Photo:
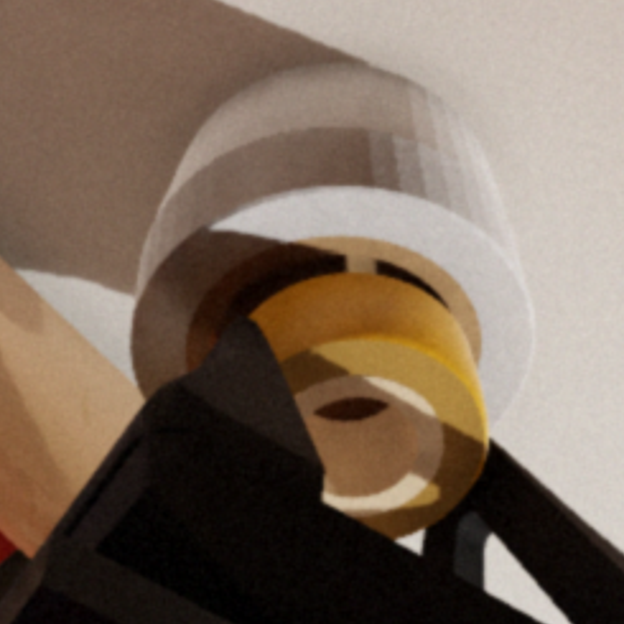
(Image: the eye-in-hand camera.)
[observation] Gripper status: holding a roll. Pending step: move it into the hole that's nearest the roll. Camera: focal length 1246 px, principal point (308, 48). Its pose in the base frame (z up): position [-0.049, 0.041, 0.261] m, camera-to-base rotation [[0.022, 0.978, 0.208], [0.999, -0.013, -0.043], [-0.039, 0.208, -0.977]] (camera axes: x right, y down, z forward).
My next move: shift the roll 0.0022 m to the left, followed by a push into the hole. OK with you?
No. Tilt the roll's tail end 7° further from the camera, pivoting on its leading end. Then make that move, and push it straight in.
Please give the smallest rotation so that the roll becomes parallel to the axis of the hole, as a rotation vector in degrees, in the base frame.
[0, 7, -1]
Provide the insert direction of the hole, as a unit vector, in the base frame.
[-0.30, -0.06, -0.95]
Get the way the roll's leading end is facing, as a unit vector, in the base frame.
[-0.19, -0.07, -0.98]
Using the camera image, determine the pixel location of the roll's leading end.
(347, 374)
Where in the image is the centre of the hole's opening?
(333, 353)
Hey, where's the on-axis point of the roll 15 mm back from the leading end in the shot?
(354, 433)
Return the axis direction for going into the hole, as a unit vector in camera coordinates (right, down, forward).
[-0.03, -0.49, 0.87]
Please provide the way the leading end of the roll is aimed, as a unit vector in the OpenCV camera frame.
[-0.04, -0.39, 0.92]
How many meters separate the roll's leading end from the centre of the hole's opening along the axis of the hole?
0.0055 m
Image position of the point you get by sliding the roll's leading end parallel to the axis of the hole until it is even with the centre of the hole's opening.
(346, 352)
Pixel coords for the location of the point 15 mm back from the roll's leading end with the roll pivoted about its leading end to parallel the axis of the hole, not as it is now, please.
(353, 441)
